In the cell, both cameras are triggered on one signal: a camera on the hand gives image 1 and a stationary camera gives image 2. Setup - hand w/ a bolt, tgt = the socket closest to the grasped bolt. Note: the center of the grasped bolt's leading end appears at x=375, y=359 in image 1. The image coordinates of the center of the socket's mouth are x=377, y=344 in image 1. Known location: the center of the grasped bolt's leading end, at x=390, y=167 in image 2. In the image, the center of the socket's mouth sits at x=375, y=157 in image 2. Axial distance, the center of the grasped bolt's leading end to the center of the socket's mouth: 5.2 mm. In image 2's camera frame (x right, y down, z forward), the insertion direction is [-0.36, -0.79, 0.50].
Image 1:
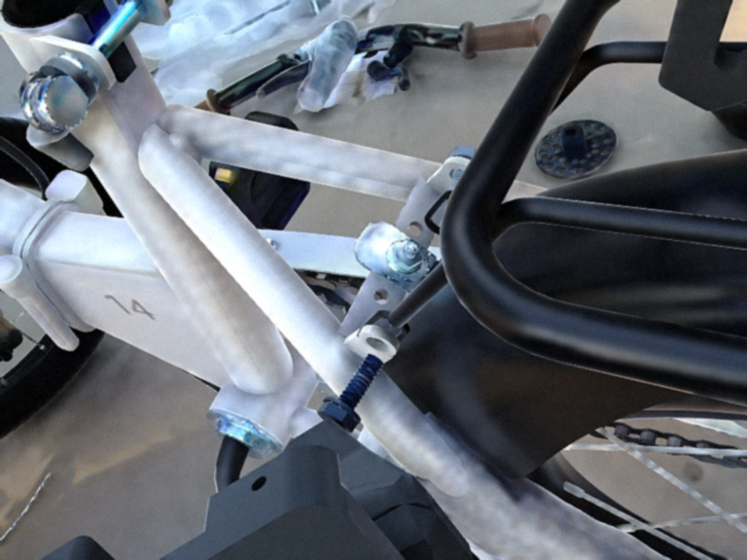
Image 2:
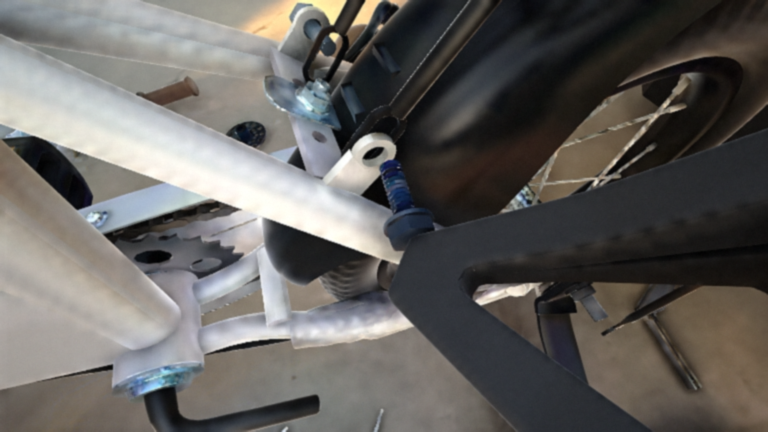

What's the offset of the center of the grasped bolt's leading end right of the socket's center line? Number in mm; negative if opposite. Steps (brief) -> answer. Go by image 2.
Leading end at x=390, y=167, socket at x=375, y=157
Gap along the axis ≈ 5.2 mm
Pushed straight in, it lands at x=382, y=153
Its miss has a component of 8.1 px right
Scale that way ≈ 3.76 px/mm
Offset = 8.1 / 3.76 = 2.2 mm
Answer: +2.2
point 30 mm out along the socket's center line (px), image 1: x=332, y=434
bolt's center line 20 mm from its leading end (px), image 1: x=337, y=417
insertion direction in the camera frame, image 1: [0.41, -0.78, 0.48]
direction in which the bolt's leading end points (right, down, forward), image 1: [0.53, -0.75, 0.40]
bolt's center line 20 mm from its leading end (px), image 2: x=411, y=233
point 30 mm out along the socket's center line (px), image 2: x=423, y=252
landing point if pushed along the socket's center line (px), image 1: x=382, y=344
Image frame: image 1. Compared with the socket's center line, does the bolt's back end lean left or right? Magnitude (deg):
left, 7 degrees
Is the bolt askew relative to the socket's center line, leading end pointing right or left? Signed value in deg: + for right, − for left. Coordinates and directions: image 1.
+7
